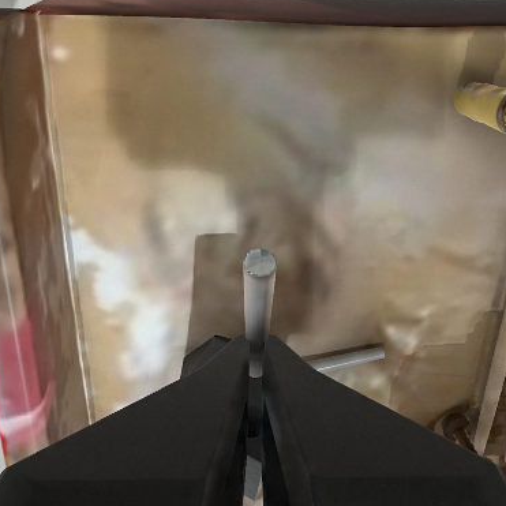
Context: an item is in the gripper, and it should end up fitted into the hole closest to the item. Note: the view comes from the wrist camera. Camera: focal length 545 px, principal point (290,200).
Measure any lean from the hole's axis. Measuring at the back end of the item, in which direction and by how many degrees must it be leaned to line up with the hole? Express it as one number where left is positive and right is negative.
-3°

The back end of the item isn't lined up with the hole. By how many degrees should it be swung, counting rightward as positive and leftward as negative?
+3°

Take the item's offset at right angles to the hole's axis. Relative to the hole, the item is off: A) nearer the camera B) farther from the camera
B

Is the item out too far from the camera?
Yes

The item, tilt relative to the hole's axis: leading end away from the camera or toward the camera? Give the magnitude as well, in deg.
Away, 4°
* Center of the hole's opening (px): (250,421)
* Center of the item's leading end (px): (255,368)
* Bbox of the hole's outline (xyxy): [233, 405, 266, 437]
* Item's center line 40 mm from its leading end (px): (259,274)
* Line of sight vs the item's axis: 24°
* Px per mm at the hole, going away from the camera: 3.8
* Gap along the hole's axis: 20 mm
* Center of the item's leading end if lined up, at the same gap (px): (257,384)
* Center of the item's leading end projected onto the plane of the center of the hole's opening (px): (249,406)
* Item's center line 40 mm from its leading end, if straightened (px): (274,263)
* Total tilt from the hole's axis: 5°
